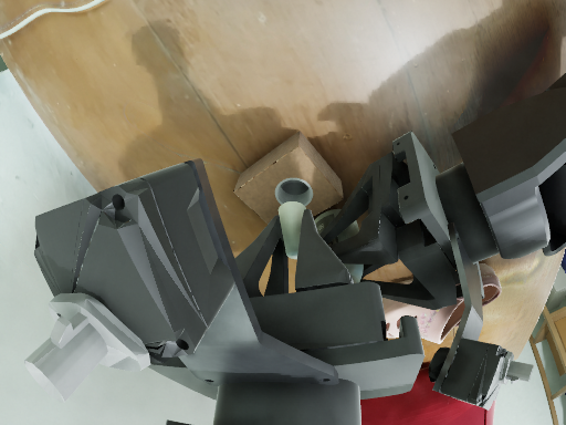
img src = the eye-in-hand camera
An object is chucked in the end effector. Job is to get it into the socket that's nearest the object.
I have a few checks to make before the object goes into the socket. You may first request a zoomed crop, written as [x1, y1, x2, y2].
[190, 140, 350, 300]
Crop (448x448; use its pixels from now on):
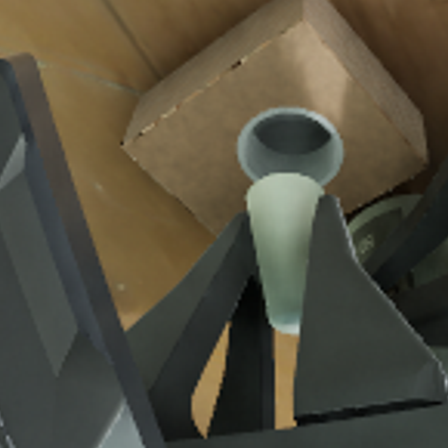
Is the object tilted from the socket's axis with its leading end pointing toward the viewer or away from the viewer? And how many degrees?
Toward, 12°
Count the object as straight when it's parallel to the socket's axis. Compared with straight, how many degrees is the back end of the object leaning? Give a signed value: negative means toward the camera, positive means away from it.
+12°
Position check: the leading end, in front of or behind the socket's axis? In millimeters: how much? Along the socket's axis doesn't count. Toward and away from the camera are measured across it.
In front, 4.3 mm
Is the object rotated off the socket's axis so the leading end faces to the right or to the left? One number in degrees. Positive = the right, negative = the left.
-5
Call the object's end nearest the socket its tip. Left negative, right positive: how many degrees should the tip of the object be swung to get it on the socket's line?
5°
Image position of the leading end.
(285, 197)
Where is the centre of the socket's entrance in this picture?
(290, 152)
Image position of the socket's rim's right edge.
(336, 156)
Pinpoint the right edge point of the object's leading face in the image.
(324, 198)
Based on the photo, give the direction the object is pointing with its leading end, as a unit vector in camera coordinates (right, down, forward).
[0.01, -0.78, 0.63]
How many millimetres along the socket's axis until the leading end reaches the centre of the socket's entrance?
23.6 mm
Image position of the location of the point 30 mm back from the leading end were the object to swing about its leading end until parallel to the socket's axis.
(276, 294)
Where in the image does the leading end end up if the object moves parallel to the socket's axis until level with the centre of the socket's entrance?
(291, 137)
